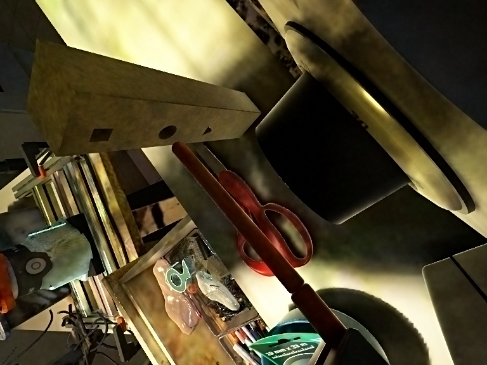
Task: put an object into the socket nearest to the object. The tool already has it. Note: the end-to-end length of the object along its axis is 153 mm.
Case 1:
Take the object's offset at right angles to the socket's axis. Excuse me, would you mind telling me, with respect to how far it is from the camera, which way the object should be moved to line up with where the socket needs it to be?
Nearer the camera
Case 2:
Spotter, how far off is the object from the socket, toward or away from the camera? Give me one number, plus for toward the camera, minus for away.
-4.1 mm
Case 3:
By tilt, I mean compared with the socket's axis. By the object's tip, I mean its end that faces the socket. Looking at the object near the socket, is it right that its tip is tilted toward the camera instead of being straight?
No
